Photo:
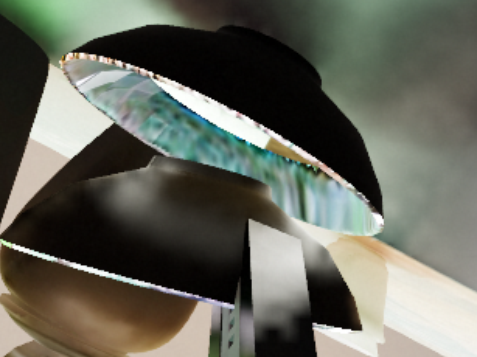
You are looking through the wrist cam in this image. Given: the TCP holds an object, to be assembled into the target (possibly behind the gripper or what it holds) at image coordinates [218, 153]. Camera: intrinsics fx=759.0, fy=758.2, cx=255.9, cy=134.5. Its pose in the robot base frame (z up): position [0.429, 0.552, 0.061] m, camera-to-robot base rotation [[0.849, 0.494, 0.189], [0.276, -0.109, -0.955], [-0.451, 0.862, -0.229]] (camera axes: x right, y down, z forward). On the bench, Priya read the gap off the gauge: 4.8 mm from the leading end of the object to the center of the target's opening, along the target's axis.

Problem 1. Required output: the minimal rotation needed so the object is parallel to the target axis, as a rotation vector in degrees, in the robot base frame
[-1, -13, 0]
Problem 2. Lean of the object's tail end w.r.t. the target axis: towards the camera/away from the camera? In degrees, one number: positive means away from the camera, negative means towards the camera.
+3
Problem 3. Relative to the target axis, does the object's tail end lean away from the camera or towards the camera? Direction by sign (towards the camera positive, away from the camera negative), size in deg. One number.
-3
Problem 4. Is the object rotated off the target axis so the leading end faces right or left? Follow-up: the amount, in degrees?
13° left
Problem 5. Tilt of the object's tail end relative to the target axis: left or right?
right
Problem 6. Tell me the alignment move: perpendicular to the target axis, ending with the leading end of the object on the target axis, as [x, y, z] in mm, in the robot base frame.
[-0.9, 0.3, 0.0]
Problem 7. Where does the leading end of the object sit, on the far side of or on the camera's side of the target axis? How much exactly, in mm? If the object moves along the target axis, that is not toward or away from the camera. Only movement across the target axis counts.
0 mm
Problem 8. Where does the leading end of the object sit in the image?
x=212, y=173
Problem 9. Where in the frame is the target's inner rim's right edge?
x=367, y=232
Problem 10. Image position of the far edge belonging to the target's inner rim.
x=206, y=176
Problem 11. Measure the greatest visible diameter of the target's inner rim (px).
345
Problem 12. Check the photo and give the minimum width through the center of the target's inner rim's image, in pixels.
66
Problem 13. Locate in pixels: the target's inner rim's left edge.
x=67, y=73
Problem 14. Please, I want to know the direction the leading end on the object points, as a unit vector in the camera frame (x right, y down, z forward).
[0.25, -0.95, 0.17]
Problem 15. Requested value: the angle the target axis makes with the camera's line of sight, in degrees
79
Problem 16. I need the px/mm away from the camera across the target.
0.8
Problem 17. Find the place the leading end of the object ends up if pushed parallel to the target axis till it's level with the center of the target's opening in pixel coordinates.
x=221, y=155
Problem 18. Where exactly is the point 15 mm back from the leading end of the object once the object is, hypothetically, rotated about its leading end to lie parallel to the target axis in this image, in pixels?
x=182, y=229
